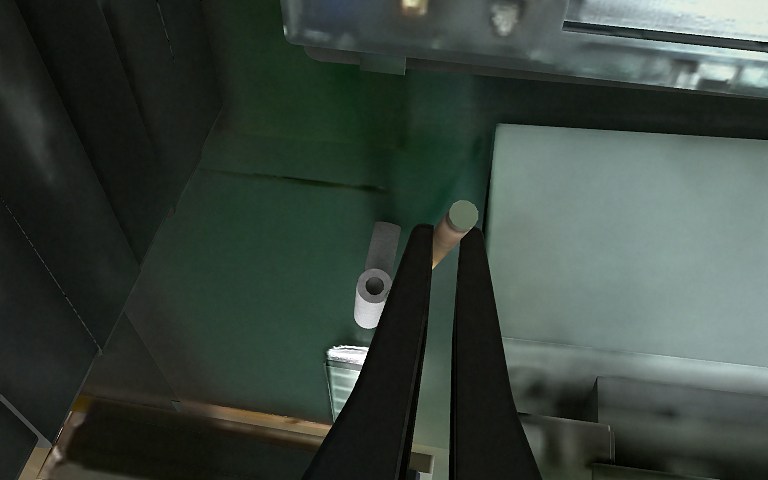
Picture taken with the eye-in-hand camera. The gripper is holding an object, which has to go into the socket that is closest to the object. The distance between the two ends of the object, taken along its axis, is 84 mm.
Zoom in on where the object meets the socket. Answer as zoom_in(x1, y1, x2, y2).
zoom_in(340, 240, 440, 340)
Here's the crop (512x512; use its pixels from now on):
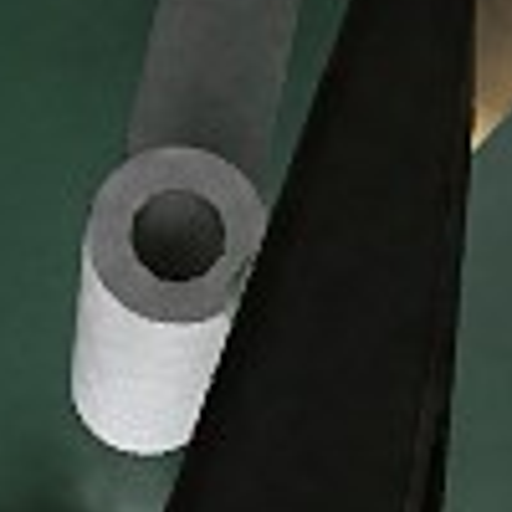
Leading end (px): (265, 305)
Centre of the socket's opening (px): (178, 235)
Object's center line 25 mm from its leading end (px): (336, 221)
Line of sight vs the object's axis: 12°
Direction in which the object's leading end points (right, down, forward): [-0.12, 0.25, 0.96]
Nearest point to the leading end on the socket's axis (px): (188, 187)
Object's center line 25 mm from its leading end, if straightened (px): (303, 202)
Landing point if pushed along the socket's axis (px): (250, 346)

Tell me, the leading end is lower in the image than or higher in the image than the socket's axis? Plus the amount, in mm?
7 mm lower

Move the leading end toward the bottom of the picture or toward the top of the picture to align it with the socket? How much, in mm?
7 mm up

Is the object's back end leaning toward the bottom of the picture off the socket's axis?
Yes

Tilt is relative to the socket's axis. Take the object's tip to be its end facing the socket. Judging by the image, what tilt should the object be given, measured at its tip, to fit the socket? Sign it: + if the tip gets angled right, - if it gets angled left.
4°

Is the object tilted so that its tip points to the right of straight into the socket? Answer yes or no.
no
